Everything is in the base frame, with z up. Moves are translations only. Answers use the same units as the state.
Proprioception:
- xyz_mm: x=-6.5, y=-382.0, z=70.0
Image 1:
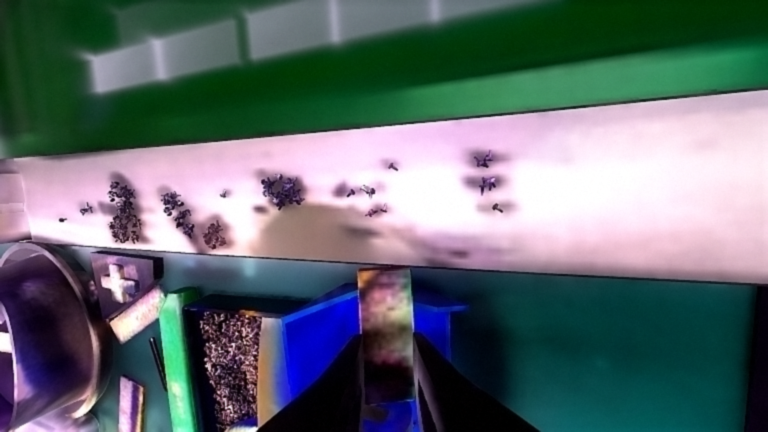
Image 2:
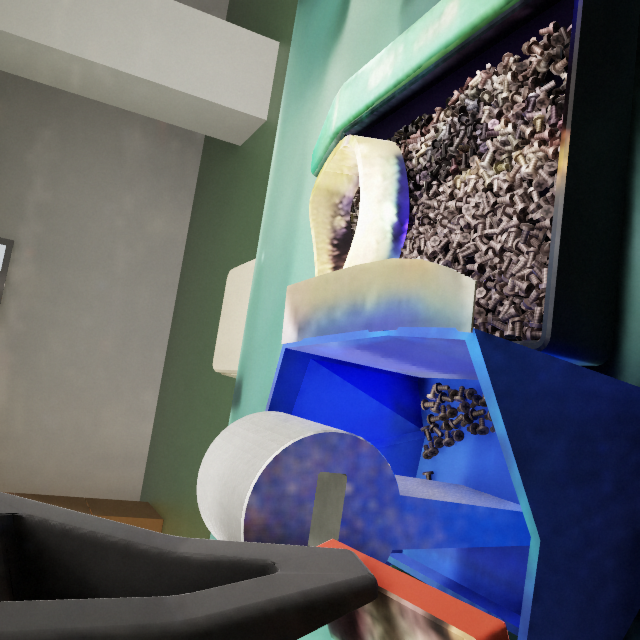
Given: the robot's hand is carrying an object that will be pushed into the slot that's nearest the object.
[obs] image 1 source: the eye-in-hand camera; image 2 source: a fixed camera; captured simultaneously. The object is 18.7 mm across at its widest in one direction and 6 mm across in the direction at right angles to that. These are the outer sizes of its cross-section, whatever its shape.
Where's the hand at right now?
x=-6.5, y=-382.0, z=70.0
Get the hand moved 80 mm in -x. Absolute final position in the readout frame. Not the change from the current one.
x=-86.5, y=-382.0, z=70.0
